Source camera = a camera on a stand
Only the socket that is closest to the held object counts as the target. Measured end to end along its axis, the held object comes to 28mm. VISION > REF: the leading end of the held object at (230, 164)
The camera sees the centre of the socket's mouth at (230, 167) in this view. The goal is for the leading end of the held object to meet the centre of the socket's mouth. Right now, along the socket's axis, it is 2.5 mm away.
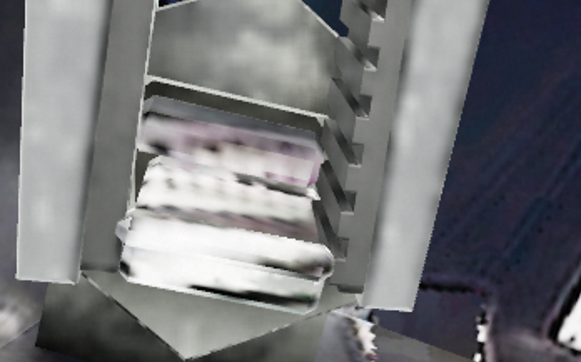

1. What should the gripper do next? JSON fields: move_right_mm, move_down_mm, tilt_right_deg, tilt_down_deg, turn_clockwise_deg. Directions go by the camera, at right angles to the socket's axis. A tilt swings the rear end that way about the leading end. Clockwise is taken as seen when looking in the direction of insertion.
{"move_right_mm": 0.1, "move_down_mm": 0.4, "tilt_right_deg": 3, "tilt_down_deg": -16, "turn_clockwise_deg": 0}

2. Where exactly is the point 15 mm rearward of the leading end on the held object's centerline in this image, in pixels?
(224, 214)

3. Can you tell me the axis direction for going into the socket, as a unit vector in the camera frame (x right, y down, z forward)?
[-0.27, -0.01, 0.96]

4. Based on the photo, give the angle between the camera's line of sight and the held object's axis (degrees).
18

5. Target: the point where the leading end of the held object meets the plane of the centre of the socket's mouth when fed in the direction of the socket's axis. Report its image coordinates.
(229, 163)

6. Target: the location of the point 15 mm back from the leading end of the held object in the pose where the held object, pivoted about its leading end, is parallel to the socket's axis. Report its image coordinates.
(233, 169)

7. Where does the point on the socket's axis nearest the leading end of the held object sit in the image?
(231, 168)
